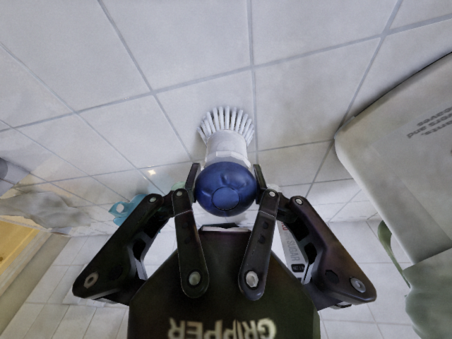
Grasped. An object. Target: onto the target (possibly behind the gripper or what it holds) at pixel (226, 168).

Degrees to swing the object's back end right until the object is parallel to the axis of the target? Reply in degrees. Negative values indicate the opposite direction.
0
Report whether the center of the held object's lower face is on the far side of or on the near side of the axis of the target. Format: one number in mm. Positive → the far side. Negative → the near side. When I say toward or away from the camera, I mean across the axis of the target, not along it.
0.3
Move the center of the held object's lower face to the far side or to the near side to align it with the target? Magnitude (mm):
Near side, 0.3 mm
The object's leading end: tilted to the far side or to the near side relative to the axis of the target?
Far side
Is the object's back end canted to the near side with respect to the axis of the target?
Yes
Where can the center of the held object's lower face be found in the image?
(225, 190)
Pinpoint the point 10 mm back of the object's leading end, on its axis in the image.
(225, 196)
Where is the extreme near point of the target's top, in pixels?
(226, 149)
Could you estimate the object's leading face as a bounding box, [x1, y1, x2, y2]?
[194, 161, 256, 214]
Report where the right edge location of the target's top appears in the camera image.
(250, 168)
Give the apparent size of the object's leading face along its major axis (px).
62 px
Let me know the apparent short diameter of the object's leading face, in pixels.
53 px
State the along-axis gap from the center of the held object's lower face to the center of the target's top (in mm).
28.0 mm
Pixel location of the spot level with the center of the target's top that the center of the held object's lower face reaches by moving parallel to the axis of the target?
(226, 168)
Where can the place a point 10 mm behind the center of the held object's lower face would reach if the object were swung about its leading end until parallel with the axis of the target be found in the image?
(225, 199)
